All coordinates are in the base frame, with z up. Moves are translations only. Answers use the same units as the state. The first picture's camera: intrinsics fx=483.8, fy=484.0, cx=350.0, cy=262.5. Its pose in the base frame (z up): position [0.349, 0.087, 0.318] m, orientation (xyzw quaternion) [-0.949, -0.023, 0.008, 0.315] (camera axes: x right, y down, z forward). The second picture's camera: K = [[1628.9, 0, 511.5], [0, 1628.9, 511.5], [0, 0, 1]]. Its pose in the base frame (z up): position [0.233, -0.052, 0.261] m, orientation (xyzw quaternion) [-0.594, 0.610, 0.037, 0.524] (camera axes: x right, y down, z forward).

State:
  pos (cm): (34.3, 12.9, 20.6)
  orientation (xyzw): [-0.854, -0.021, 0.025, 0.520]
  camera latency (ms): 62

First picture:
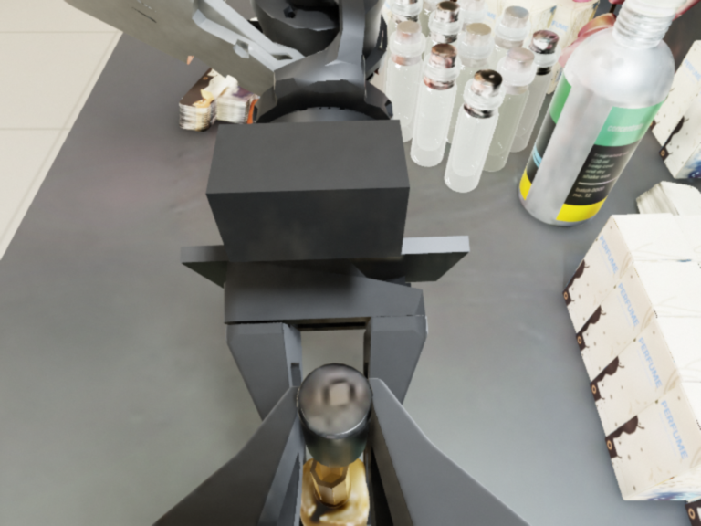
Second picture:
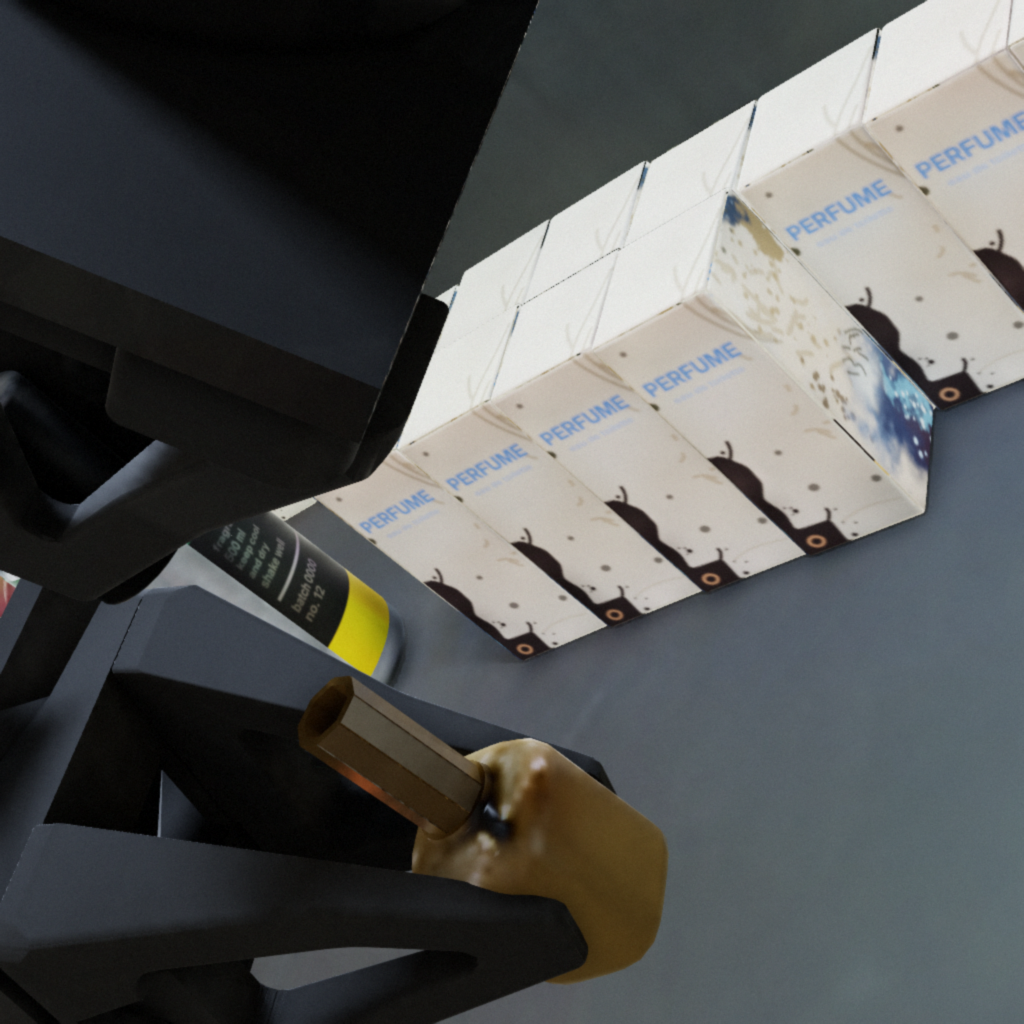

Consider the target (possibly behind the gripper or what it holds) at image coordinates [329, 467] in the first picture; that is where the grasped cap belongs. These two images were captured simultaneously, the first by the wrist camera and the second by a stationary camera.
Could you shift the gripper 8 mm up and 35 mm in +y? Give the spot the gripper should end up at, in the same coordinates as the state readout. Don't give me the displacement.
(34.3, 16.4, 21.4)

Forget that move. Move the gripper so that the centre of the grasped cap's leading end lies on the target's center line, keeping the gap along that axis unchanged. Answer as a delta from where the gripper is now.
(-0.3, 0.0, 0.0)
